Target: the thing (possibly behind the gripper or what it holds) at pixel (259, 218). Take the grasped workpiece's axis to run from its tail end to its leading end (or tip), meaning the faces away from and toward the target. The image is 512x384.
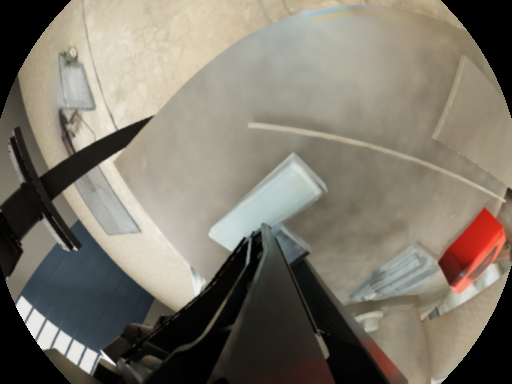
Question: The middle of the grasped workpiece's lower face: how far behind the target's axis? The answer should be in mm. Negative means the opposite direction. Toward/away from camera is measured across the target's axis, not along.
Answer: 27
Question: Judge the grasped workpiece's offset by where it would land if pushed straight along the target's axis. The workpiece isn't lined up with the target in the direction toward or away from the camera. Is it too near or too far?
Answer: Too far
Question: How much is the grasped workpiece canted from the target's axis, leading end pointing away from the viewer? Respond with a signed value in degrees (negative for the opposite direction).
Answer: 12
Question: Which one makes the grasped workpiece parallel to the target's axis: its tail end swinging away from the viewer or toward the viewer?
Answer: away
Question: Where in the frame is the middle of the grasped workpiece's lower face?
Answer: (248, 270)
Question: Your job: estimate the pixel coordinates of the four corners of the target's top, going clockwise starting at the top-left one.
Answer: (207, 235), (294, 158), (329, 193), (237, 255)
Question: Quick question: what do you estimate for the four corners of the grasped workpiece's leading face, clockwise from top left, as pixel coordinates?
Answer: (201, 285), (280, 221), (309, 244), (227, 300)
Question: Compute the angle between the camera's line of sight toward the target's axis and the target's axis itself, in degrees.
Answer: 42
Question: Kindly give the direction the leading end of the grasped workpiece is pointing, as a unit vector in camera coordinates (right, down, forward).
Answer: [0.06, -0.38, 0.92]
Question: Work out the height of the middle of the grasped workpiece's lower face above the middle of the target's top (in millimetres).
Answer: 10
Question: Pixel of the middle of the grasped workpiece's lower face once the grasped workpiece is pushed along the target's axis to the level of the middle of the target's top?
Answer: (251, 255)
